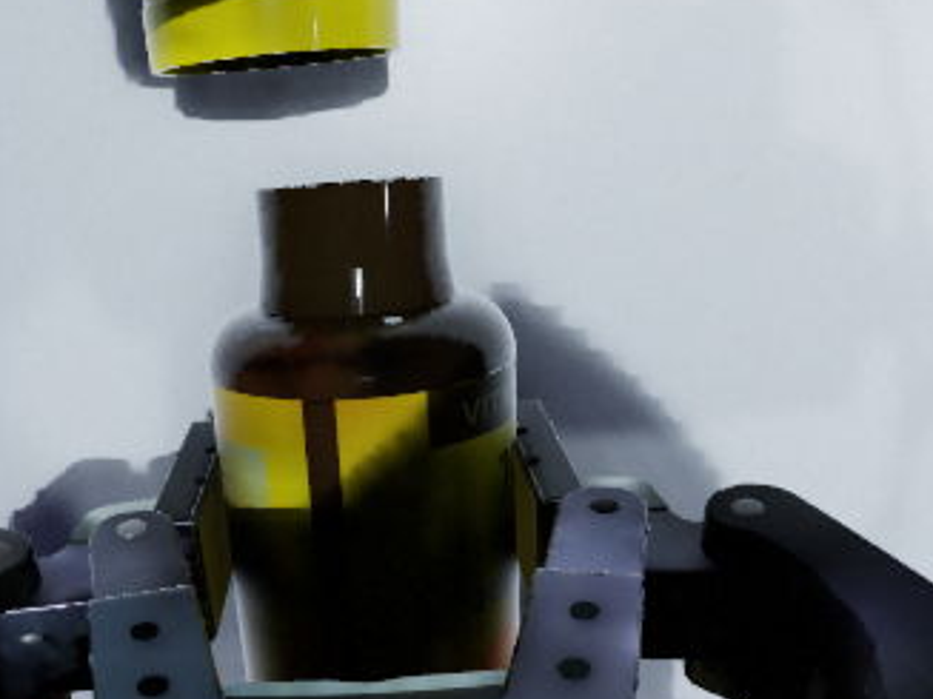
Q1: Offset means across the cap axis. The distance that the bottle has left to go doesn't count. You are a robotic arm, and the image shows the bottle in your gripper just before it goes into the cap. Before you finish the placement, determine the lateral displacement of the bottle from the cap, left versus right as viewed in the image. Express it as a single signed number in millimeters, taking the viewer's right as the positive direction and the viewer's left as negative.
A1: +9.7 mm

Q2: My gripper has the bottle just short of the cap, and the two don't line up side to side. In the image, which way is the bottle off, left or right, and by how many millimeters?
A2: Right, 9.7 mm

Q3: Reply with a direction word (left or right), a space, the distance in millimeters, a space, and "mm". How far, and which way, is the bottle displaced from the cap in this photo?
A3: right 9.7 mm

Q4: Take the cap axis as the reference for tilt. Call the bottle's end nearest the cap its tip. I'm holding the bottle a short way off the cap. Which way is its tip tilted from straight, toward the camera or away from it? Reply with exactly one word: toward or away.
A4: away

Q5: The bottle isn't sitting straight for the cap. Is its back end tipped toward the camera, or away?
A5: Toward

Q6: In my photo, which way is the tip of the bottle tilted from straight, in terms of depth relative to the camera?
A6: Away from the camera
